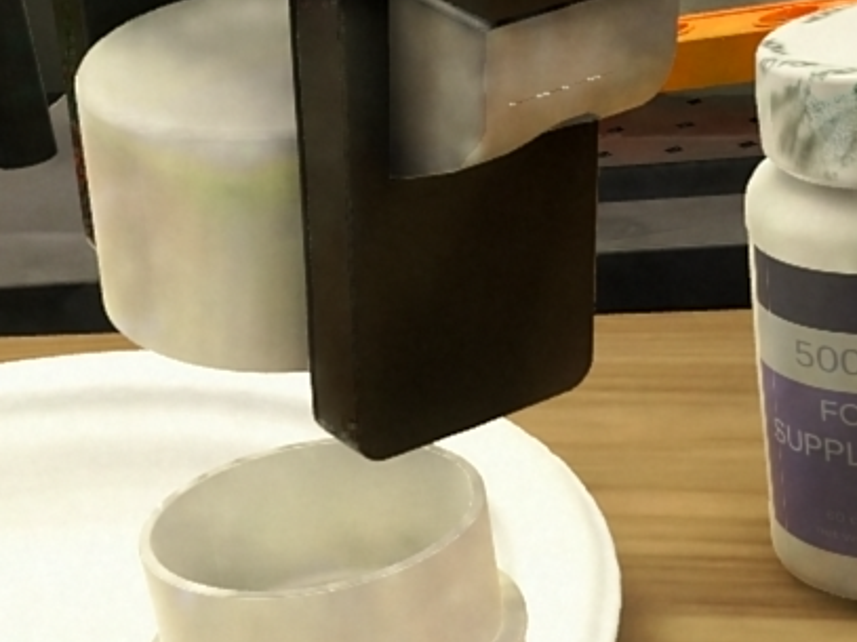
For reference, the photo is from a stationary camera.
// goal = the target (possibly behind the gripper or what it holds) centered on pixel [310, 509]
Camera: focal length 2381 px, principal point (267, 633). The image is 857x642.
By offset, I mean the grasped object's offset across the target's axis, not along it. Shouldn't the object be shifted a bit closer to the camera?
Yes
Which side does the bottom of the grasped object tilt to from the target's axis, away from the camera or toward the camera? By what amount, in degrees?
Away, 5.6°
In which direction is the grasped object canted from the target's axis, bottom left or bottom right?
Left
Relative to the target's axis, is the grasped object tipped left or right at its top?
Right
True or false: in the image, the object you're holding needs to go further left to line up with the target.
True
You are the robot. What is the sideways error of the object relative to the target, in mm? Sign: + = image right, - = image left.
+2.9 mm
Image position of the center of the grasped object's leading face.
(303, 279)
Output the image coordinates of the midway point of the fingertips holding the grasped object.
(328, 328)
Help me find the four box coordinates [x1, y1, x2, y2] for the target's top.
[137, 431, 485, 597]
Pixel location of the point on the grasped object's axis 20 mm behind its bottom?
(282, 45)
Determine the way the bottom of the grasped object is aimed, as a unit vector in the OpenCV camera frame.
[0.09, 0.82, 0.57]
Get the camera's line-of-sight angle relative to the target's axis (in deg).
63.8°
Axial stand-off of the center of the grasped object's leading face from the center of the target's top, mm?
18.7 mm
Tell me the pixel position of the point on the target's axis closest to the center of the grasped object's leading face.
(271, 304)
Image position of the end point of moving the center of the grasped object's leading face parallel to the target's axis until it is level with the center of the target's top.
(340, 482)
